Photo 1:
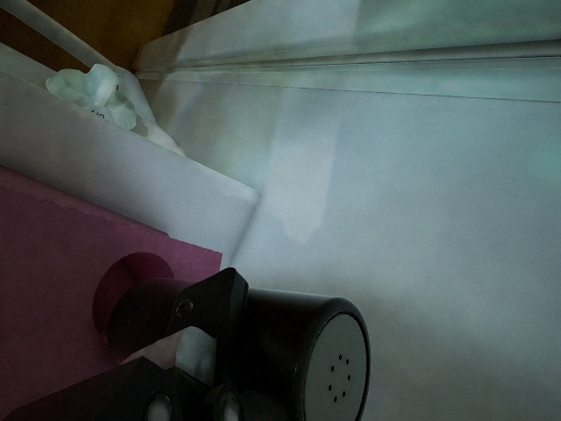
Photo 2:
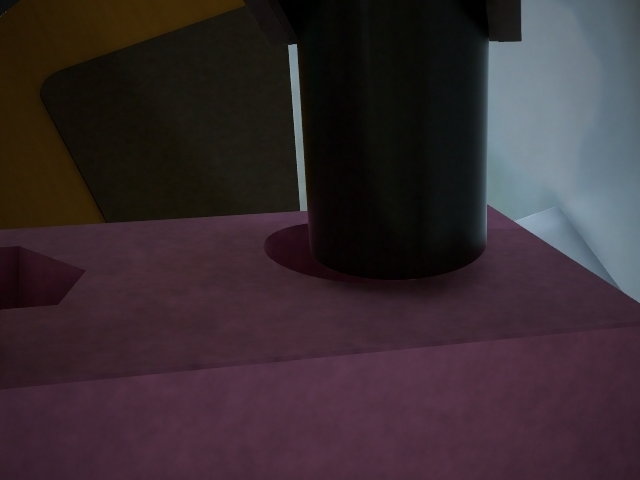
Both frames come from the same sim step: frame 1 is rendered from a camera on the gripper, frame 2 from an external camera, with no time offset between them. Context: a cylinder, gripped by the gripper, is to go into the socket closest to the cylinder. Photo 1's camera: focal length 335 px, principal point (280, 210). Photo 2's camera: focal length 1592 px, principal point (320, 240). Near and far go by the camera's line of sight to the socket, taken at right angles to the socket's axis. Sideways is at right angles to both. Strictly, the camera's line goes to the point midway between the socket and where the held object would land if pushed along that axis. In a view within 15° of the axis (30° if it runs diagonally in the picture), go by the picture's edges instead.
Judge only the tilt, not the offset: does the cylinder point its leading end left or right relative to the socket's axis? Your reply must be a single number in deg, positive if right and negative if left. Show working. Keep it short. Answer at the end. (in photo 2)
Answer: Leading end at (397, 244)
50 mm back along its center line: (392, 16)
If it were straight, that would be at (418, 13)
The difference has a component of 25.9 px left
At about 4.93 px/mm, that's 25.9 / 4.93 = 5.3 mm
Its tail end leans asin(5.3 / 50) = 6° that way, so its leading end points right
Final answer: 6
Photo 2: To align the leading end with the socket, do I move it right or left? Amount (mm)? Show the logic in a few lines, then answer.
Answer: Leading end at (397, 244), socket at (354, 250)
Gap along the axis ≈ 4.1 mm
Pushed straight in, it lands at (396, 262)
Its miss has a component of 42.5 px right
Scale that way ≈ 4.62 px/mm
Offset = 42.5 / 4.62 = 9.2 mm
Final answer: 9.2 mm left
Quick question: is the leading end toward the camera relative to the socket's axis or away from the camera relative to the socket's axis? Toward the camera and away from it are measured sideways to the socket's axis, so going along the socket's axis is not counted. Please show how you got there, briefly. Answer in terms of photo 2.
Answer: Photo 2: leading end at (397, 244), socket at (354, 250)
Photo 1: leading end at (152, 322), socket at (139, 299)
Let g be the gap along the axis, d the offset away from photo 2's camera, and s the offset to the right in photo 2
s ≈ 9.2 mm
In photo 2 it looks 2.1 mm out along the axis: 0.94 g + 0.33 d = 2.1
In photo 1 it looks 8.3 mm across the axis (down is positive): -0.92 d + 0.38 s = 8.3
Solving: g = 4.1 mm, d = -5.2 mm
Final answer: toward
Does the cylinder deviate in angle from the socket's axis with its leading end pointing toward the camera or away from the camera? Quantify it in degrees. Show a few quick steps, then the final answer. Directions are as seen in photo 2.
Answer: Leading end at (397, 244)
50 mm back along its center line: (392, 16)
If it were straight, that would be at (418, 13)
The difference has a component of 3.3 px toward the camera
At about 0.92 px/mm, that's 3.3 / 0.92 = 3.6 mm
Its tail end leans asin(3.6 / 50) = 4° that way, so its leading end points away from the camera
Final answer: 4° away
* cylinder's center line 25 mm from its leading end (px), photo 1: (187, 332)
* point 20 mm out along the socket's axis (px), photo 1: (171, 304)
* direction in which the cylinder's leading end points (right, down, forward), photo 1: [-0.77, 0.05, 0.63]
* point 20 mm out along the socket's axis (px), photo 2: (361, 163)
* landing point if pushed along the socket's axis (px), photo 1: (146, 320)
